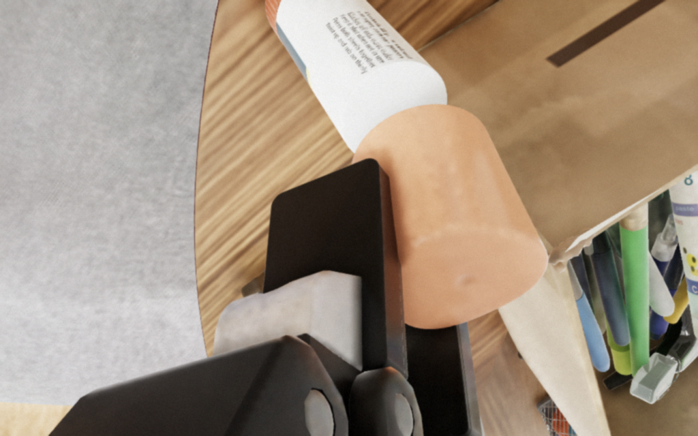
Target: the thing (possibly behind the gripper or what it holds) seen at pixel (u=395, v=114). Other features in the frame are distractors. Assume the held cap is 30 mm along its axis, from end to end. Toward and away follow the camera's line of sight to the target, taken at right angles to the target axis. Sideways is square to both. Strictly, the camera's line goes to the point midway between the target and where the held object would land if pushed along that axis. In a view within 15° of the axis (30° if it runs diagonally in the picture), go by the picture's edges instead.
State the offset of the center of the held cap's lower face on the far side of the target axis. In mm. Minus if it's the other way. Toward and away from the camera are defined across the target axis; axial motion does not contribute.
-9
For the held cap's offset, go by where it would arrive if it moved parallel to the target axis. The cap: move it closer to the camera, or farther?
Farther
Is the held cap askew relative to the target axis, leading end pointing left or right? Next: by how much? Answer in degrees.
11.4 deg right
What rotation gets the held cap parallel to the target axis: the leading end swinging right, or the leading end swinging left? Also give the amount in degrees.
11.4 deg left
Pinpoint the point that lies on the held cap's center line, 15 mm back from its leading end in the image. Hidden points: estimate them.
(441, 216)
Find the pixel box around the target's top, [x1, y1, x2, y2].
[341, 62, 448, 162]
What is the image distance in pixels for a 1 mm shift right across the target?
4.3
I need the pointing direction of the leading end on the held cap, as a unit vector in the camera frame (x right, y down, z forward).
[-0.17, -0.71, 0.68]
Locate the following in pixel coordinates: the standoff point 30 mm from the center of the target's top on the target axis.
(454, 188)
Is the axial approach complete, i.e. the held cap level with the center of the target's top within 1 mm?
No
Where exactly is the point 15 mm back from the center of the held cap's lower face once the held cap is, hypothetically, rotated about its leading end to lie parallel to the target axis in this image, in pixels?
(456, 208)
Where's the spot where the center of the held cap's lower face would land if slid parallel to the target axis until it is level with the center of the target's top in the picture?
(370, 97)
